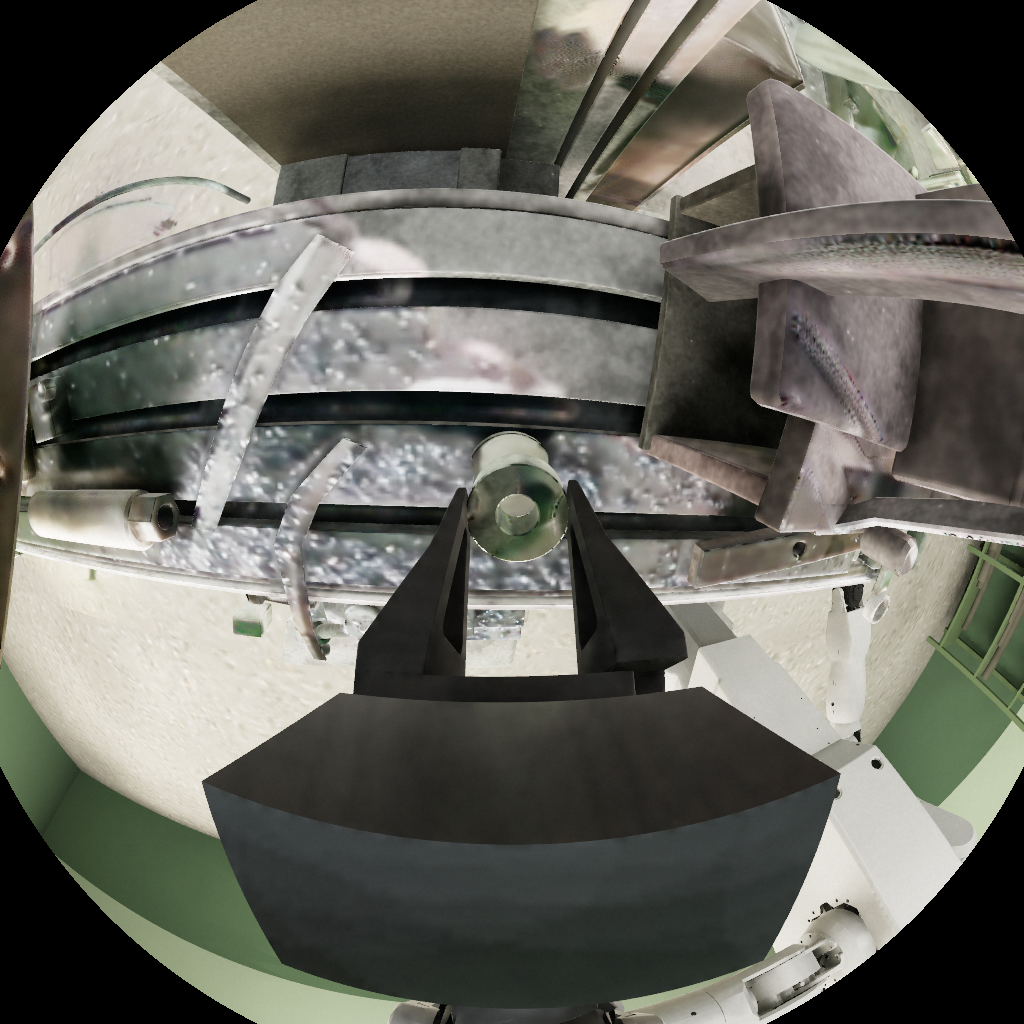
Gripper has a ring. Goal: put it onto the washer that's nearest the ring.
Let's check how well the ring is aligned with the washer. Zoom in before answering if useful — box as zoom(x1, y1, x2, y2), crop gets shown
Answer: zoom(390, 390, 570, 570)
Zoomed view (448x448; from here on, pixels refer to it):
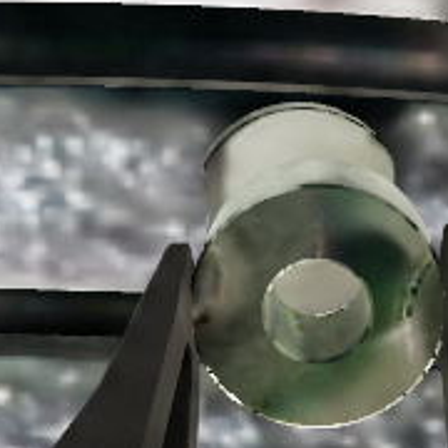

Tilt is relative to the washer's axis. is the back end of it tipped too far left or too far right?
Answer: left

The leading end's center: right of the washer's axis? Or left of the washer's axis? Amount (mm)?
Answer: 0 mm

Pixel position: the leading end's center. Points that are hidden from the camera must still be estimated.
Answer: [317, 271]

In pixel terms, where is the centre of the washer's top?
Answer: [301, 216]

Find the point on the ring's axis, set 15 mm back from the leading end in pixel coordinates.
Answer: [317, 300]

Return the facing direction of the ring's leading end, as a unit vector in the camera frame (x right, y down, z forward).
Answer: [0.02, -0.33, 0.94]

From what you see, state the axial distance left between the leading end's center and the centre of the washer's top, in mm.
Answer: 37

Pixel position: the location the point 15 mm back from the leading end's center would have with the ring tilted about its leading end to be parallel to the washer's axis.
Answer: [327, 302]

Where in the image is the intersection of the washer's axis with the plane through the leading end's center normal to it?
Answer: [319, 273]

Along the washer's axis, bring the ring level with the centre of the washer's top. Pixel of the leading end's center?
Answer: [299, 214]

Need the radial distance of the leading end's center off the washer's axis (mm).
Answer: 0
